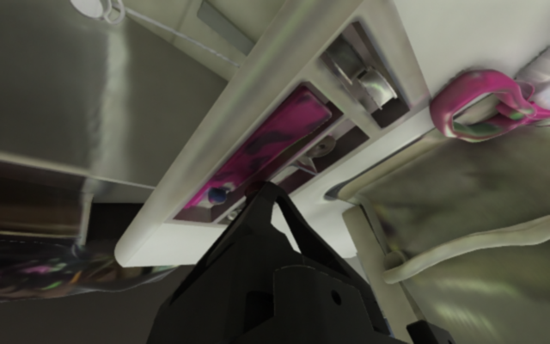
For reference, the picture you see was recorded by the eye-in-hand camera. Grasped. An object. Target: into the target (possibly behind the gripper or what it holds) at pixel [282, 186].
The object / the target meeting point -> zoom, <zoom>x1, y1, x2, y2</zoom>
<zoom>190, 90, 400, 300</zoom>
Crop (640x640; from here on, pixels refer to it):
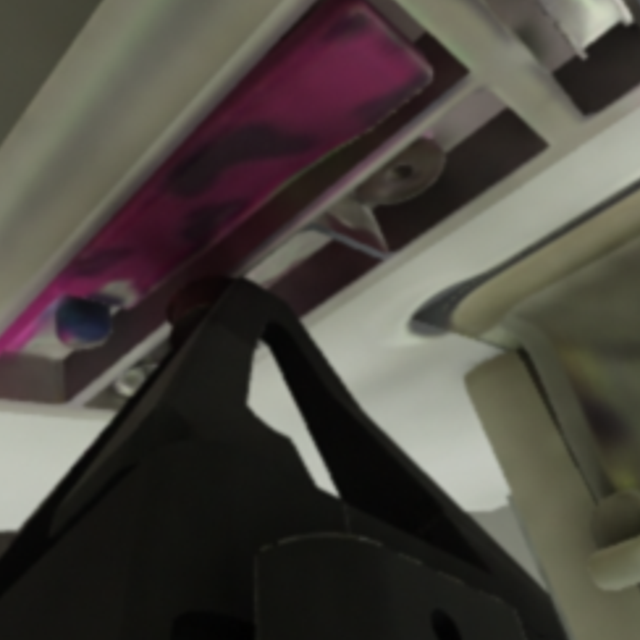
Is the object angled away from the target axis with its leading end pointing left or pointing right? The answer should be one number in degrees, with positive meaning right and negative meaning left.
-1.5
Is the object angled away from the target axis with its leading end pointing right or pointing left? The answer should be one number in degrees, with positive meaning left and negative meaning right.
1.5
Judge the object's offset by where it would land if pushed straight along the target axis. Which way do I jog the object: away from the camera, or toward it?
away
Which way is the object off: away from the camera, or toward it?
toward
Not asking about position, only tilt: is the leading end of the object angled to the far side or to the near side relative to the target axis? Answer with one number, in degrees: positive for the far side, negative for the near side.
12.3
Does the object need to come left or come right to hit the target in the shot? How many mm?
Right, 17.9 mm
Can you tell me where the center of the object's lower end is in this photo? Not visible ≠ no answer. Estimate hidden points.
(210, 307)
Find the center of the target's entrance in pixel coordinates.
(283, 292)
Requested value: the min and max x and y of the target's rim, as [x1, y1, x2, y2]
[183, 226, 384, 342]
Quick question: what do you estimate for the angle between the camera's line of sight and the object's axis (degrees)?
47.7°
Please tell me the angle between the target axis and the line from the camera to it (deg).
60.3°
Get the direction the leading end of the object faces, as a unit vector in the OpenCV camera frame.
[-0.21, -0.66, 0.72]
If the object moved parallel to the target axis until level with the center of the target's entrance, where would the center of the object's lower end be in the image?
(207, 292)
